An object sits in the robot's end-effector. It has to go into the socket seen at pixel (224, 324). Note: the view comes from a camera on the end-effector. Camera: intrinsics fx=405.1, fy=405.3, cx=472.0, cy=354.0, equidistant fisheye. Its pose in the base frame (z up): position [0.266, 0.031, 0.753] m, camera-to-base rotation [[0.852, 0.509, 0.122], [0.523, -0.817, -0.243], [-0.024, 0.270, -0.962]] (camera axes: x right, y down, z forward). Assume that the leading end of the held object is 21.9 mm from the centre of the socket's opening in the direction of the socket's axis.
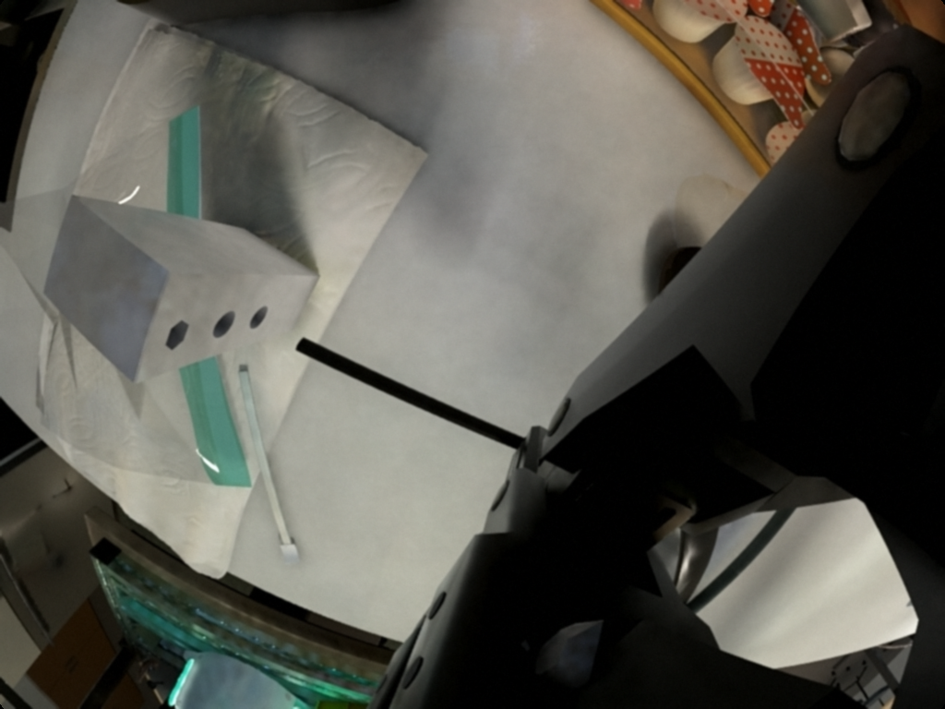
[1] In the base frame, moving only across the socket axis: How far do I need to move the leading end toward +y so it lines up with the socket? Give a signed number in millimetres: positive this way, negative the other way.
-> -7
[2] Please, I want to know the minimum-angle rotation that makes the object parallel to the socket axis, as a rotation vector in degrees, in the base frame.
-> [0, -3, -5]
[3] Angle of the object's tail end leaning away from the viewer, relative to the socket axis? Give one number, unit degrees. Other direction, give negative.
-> +1
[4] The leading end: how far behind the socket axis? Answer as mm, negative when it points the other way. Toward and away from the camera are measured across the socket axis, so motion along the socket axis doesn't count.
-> -3
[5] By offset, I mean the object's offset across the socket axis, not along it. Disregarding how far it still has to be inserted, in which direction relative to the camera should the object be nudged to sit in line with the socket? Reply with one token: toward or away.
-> away
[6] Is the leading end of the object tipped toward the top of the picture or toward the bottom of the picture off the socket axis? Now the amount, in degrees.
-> 6° down
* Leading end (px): (299, 343)
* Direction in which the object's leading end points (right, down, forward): [-0.89, -0.42, -0.15]
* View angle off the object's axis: 76°
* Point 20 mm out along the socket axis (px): (282, 364)
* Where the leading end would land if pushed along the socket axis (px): (233, 300)
